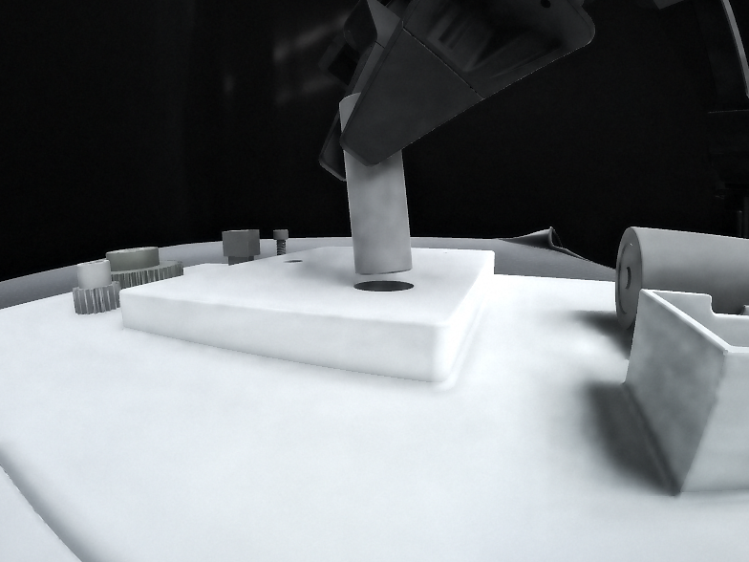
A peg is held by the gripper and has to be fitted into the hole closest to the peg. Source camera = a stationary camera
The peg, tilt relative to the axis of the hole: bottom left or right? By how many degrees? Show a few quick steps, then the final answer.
Bottom at (384, 271)
20 mm back along its center line: (377, 200)
If it were straight, that would be at (382, 199)
The difference has a component of 5.4 px left
At about 3.64 px/mm, that's 5.4 / 3.64 = 1.5 mm
Its rear end leans asin(1.5 / 20) = 4° that way, so its bottom points right
Final answer: 4 deg right
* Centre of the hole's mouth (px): (383, 285)
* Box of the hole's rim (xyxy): [353, 280, 413, 291]
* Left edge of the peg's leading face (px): (355, 274)
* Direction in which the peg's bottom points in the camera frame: [0.09, 0.99, 0.14]
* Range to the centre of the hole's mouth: 10.9 cm
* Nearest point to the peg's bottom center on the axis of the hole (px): (383, 271)
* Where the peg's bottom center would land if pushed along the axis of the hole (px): (384, 285)
